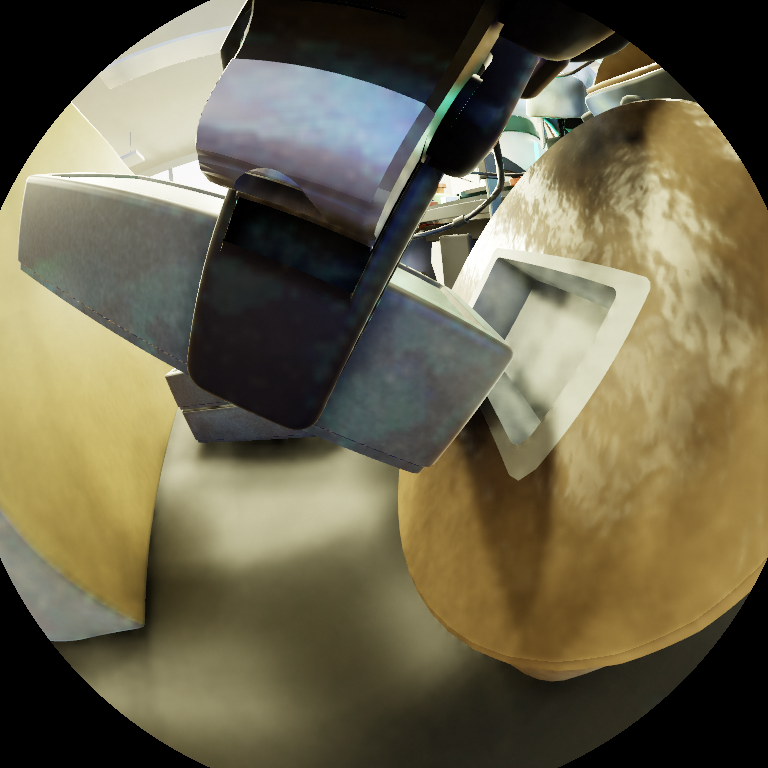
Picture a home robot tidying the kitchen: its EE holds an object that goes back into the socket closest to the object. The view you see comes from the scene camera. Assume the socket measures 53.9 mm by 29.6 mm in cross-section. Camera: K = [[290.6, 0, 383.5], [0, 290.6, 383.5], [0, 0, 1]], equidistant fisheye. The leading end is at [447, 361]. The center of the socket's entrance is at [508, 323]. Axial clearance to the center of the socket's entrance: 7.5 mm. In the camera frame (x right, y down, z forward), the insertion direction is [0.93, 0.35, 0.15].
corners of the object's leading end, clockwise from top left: [455, 291], [522, 355], [427, 480], [413, 364]
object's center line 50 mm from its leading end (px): [253, 273]
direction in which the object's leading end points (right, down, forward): [0.90, 0.40, 0.18]
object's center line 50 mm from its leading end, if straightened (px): [249, 286]
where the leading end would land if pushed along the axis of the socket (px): [473, 373]

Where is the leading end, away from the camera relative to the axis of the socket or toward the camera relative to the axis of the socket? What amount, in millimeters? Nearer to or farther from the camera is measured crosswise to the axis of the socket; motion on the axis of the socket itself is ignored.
away, 6.0 mm

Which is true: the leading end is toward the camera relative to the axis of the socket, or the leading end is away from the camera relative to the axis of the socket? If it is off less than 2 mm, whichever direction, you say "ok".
away

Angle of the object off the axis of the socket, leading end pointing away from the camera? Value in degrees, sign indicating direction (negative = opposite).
1

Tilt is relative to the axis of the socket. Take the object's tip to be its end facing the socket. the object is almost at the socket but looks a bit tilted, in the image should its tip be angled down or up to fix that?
its tip should be angled up.

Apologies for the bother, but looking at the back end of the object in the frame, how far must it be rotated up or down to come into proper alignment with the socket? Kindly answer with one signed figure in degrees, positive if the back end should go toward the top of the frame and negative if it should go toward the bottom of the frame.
-4°

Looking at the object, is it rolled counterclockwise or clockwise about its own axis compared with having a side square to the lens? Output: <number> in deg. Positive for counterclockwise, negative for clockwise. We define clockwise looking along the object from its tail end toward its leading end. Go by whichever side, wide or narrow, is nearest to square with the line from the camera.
-17
